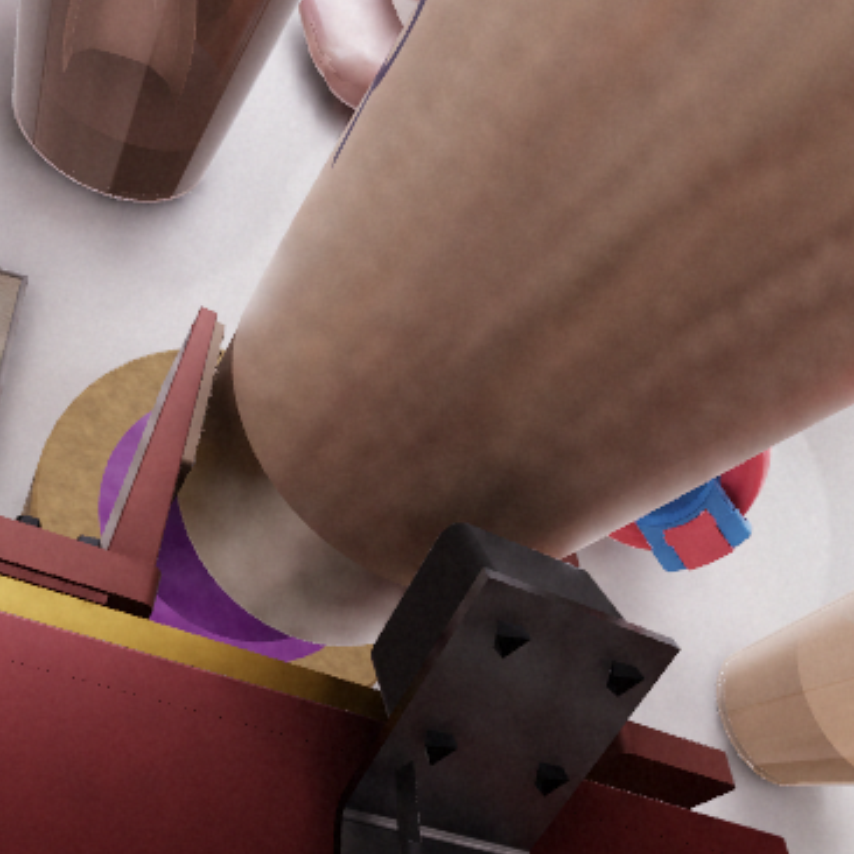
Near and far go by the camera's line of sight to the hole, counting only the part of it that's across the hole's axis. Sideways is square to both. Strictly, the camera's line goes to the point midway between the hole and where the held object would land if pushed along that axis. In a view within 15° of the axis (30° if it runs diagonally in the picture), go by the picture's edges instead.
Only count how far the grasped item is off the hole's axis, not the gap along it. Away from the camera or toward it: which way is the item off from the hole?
toward

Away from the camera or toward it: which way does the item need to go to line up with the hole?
away

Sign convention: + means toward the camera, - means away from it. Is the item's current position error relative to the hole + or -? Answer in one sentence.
The error is +.
